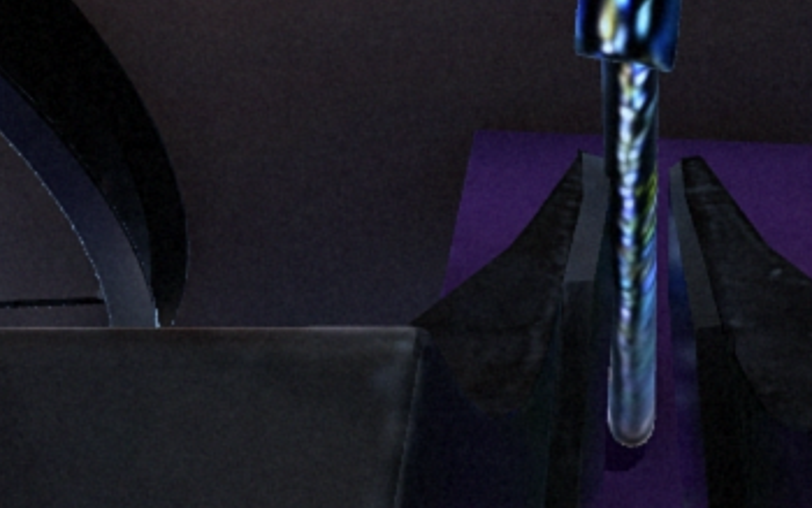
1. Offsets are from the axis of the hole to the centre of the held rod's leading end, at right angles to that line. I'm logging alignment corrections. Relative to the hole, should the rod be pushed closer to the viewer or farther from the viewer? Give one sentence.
It should be pushed closer to the viewer.
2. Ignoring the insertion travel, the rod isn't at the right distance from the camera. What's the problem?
It's too far from the camera.
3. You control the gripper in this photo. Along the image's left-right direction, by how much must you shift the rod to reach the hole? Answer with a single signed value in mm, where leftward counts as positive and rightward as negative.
+2.7 mm
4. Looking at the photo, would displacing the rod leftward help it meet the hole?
Yes
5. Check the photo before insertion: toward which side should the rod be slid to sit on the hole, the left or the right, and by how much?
The left, 2.7 mm
